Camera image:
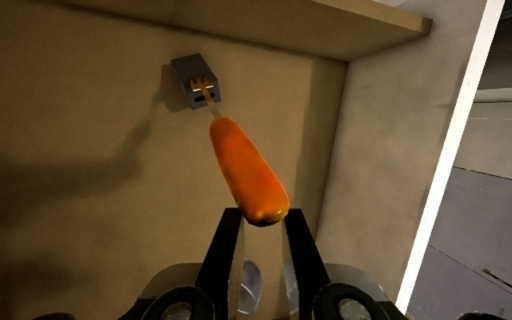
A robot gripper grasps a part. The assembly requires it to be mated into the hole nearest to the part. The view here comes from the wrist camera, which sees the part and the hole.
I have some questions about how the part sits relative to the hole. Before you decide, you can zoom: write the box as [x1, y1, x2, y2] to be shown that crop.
[150, 10, 250, 110]
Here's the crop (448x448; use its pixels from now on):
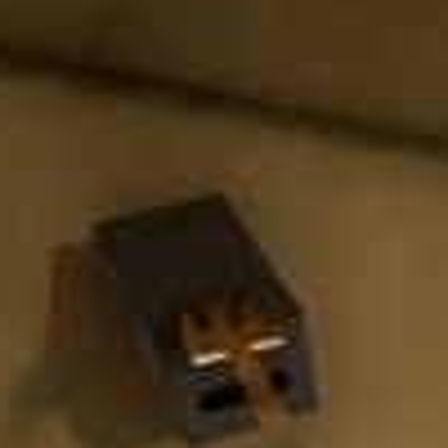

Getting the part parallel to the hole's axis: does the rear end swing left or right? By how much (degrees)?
1° right

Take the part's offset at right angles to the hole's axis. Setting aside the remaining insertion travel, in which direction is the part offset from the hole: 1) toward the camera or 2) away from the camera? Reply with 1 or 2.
1

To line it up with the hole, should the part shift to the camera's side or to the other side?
the other side

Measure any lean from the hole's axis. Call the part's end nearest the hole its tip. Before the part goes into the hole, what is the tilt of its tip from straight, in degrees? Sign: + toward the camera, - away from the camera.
-14°

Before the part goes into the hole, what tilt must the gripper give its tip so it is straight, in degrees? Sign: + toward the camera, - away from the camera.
+14°

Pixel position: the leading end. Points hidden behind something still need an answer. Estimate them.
(210, 298)

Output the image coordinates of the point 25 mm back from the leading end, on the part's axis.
(236, 344)

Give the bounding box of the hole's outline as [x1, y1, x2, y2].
[199, 369, 288, 413]

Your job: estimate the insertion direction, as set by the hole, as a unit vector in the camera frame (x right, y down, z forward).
[-0.46, -0.73, 0.51]

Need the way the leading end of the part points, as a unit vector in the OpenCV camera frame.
[-0.38, -0.60, 0.70]

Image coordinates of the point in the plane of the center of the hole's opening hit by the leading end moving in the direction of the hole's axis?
(208, 295)

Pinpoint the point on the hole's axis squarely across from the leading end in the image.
(246, 394)

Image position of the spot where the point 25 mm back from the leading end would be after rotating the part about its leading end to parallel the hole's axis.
(254, 371)
